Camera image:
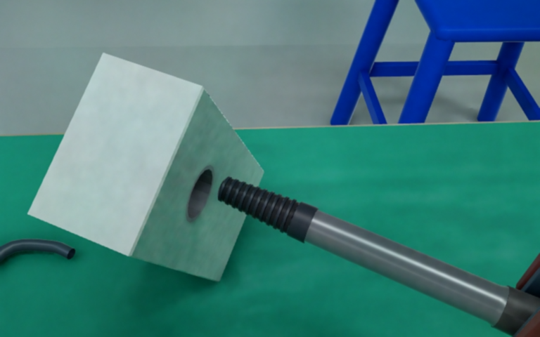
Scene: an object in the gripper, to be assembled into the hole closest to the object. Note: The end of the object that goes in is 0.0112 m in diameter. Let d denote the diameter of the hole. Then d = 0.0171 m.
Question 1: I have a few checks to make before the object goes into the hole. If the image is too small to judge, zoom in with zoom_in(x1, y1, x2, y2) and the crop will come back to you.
zoom_in(180, 90, 340, 250)
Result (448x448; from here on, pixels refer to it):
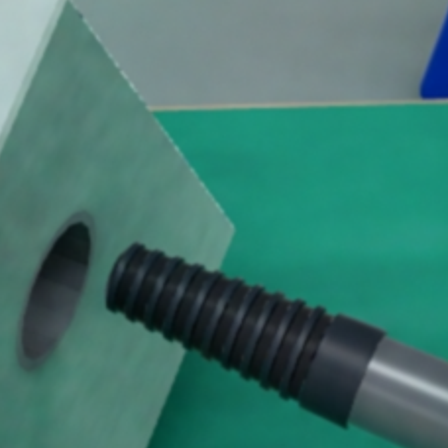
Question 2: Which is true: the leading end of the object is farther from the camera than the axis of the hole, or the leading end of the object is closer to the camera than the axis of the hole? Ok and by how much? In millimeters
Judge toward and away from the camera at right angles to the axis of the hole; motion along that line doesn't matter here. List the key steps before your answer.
Leading end at x=116, y=273, hole at x=57, y=290
Gap along the axis ≈ 7.7 mm
Pushed straight in, it lands at x=56, y=251
Its miss has a component of 14.7 px closer to the camera
Scale that way ≈ 2.78 px/mm
Offset = 14.7 / 2.78 = 5.3 mm
Answer: closer, 5.3 mm
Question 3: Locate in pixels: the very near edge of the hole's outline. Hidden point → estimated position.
x=33, y=283
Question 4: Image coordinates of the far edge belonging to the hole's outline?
x=78, y=298
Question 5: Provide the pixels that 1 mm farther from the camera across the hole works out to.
2.7
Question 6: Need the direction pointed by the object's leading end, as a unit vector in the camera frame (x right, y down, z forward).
[-0.91, -0.38, 0.18]
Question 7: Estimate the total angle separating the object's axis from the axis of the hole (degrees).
4°
